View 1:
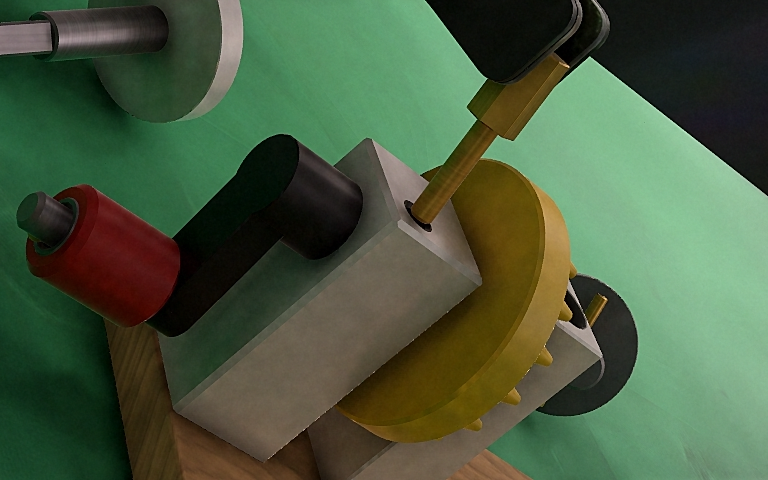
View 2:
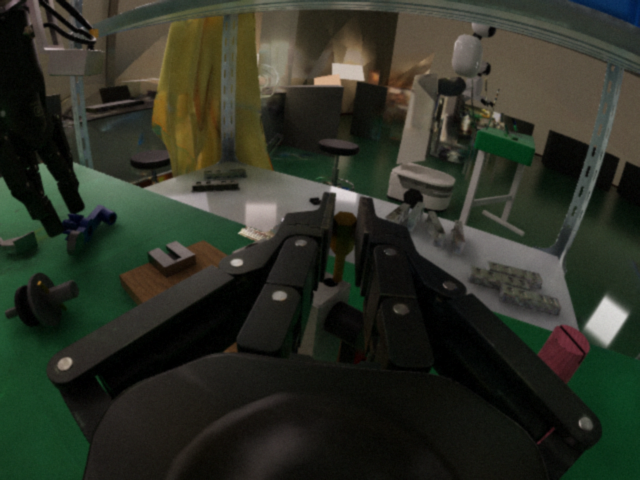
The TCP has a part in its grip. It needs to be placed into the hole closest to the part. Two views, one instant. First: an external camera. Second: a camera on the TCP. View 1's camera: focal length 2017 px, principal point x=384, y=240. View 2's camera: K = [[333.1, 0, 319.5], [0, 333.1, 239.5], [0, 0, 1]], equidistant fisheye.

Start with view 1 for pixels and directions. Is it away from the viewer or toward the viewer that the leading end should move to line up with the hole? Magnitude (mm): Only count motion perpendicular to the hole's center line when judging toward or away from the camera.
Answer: 3.6 mm away
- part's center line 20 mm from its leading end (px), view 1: x=480, y=136
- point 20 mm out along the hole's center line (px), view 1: x=493, y=152
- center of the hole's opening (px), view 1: x=418, y=216
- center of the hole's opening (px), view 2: x=330, y=282
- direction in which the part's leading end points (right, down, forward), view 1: [-0.59, 0.78, 0.21]
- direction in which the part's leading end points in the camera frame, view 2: [-0.05, 0.75, 0.66]
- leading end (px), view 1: x=418, y=218
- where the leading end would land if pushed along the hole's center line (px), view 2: x=337, y=281

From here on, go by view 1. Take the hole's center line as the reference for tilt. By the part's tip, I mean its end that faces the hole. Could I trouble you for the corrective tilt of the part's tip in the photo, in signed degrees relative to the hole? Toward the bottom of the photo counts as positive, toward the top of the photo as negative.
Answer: -13°

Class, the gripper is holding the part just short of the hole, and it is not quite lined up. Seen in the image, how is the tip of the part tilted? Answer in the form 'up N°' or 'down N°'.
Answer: down 13°
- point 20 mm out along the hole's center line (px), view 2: x=335, y=249

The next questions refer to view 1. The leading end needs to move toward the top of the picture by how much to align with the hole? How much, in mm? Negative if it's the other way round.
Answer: 0.4
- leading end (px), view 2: x=337, y=280
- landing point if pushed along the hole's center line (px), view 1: x=415, y=221

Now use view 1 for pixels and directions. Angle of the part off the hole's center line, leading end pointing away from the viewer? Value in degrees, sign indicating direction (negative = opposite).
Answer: -5
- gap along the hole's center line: 0.9 mm
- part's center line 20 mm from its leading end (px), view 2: x=341, y=252
